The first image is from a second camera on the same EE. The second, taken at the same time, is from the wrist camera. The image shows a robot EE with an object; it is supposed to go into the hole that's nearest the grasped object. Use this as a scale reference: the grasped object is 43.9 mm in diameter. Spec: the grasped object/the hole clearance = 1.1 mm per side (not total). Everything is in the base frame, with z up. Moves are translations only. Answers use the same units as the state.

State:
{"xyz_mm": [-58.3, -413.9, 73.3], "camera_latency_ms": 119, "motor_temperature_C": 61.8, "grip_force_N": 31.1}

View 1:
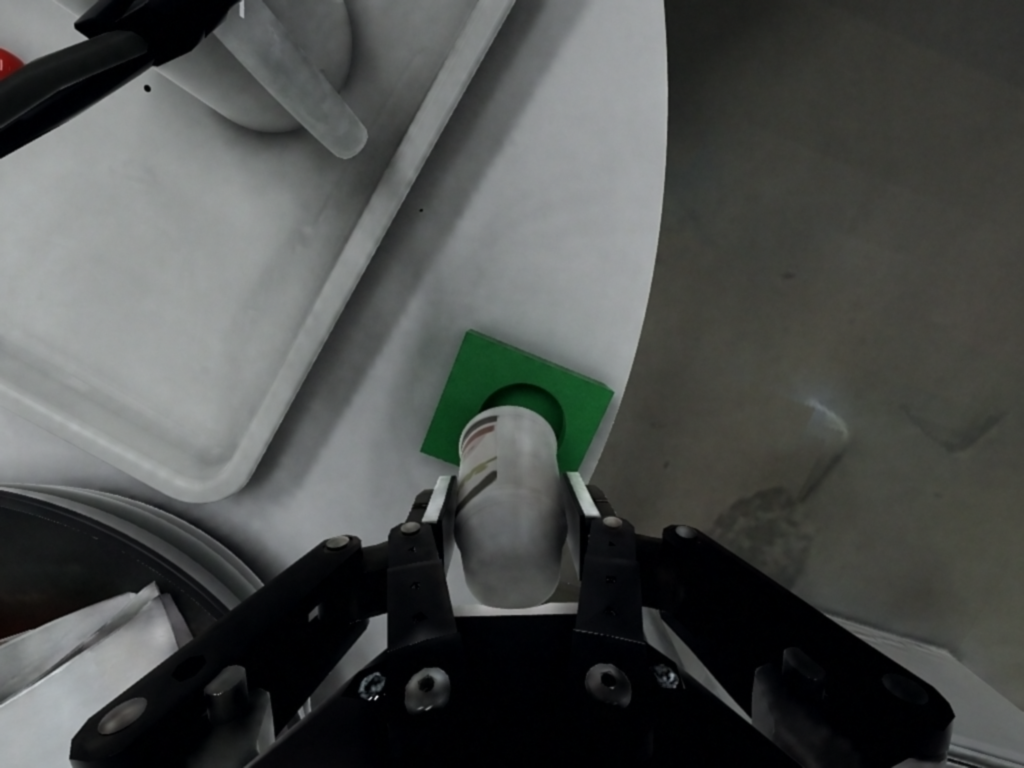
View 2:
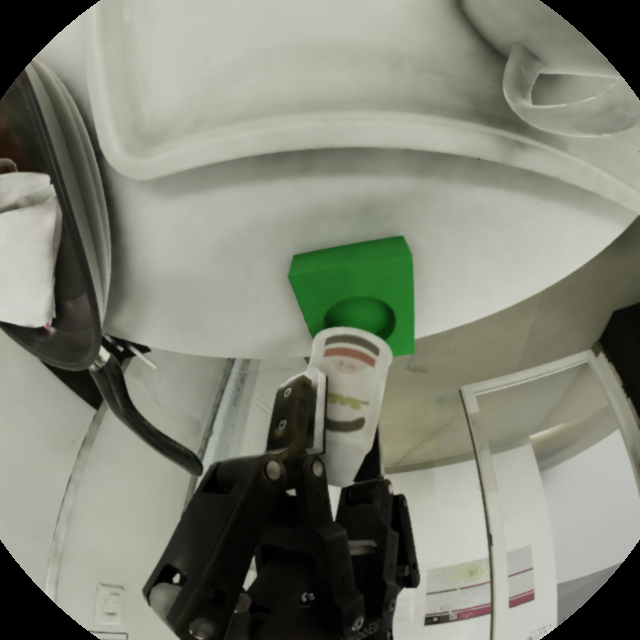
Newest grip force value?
31.1 N

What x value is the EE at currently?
-58.3 mm
